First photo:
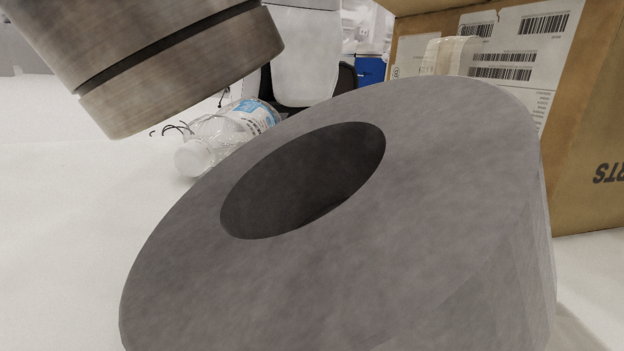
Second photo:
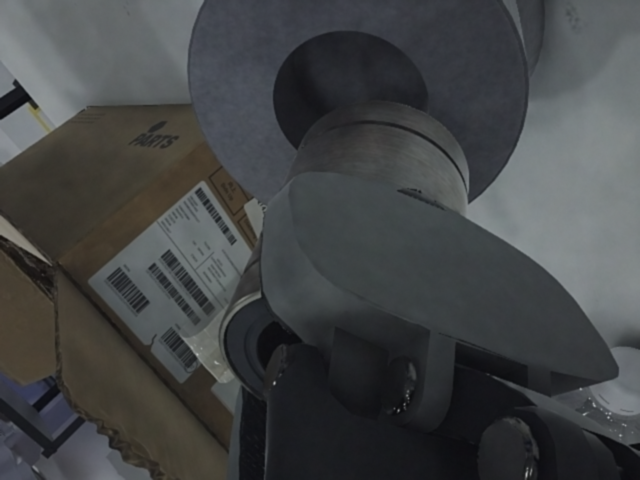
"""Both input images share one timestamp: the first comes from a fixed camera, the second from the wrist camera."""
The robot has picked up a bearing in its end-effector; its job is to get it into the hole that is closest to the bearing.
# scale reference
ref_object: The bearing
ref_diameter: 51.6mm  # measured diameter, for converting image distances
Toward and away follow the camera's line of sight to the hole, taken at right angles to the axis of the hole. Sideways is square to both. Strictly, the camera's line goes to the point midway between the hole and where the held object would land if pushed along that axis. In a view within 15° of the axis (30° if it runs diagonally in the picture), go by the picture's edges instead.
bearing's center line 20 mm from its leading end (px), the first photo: (155, 16)
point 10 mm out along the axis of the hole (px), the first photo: (281, 142)
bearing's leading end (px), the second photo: (380, 177)

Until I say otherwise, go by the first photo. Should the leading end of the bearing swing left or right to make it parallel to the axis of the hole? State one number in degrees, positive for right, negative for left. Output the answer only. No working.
2
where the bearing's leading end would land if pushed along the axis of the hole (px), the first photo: (260, 178)
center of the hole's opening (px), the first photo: (298, 170)
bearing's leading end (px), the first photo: (202, 90)
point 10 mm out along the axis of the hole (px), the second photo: (344, 123)
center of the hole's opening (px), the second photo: (349, 108)
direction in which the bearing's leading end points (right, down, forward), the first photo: [0.41, 0.79, 0.44]
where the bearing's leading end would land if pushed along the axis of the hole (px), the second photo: (390, 124)

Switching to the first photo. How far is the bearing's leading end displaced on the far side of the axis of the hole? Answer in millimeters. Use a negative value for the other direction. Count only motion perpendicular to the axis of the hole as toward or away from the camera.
10.4

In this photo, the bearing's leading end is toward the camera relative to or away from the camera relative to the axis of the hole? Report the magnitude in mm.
away, 10.4 mm

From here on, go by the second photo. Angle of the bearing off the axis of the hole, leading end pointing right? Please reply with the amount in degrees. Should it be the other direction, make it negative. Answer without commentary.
1

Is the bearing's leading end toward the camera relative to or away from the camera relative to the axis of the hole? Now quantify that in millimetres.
away, 2.2 mm

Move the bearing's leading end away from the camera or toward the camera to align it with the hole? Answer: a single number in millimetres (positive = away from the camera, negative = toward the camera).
-2.2
